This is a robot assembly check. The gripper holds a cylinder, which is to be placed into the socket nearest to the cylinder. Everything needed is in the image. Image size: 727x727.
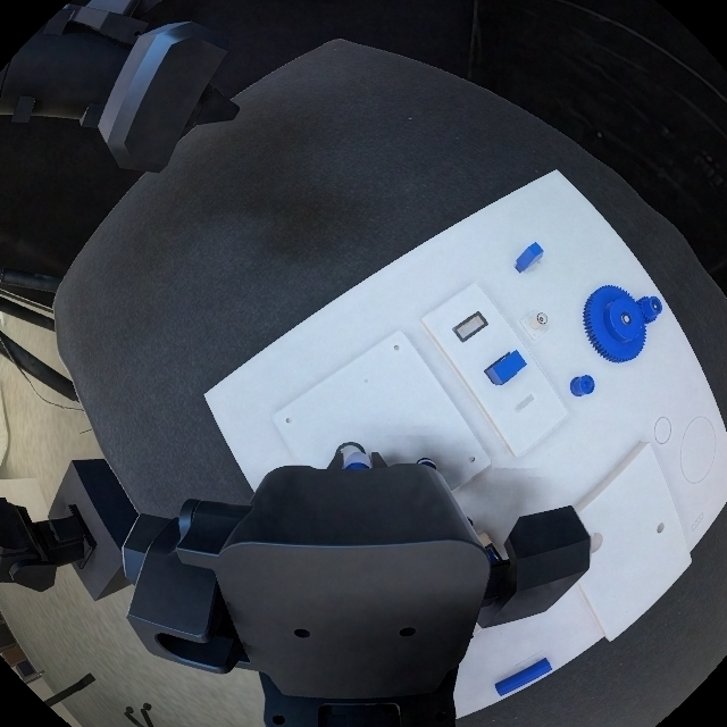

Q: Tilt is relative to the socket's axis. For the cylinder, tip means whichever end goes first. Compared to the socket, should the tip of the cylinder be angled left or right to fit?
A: Right.
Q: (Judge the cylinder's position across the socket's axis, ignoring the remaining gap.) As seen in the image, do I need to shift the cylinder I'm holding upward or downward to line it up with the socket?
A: upward
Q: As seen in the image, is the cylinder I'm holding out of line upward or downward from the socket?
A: downward
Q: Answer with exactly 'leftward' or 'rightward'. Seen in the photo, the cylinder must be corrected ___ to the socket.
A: leftward
